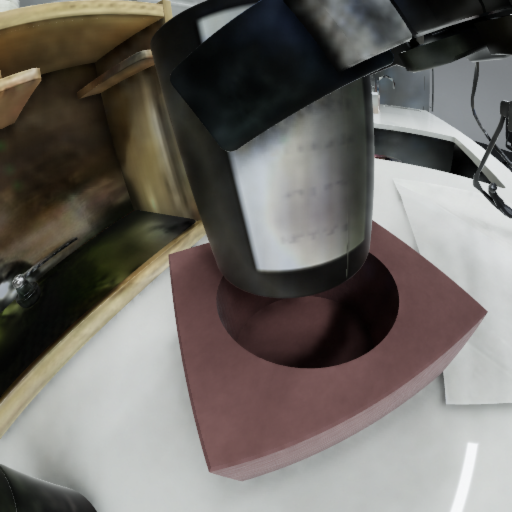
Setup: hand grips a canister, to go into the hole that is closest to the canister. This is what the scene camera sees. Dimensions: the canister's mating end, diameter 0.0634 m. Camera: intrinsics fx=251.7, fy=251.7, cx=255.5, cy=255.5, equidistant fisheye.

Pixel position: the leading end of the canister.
(292, 245)

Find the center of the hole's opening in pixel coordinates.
(308, 285)

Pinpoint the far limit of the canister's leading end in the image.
(293, 211)

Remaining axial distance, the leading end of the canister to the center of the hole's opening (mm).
2.5 mm

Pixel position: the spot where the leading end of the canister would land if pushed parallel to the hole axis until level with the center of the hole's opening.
(292, 250)

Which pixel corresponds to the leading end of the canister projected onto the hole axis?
(308, 279)

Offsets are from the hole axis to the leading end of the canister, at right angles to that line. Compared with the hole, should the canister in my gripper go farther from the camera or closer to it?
It should go closer to the camera.

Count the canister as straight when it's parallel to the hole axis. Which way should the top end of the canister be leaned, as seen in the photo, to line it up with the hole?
Right

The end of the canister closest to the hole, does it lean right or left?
It leans right.

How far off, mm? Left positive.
6.0 mm

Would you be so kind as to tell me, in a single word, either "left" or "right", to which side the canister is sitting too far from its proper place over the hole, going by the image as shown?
left
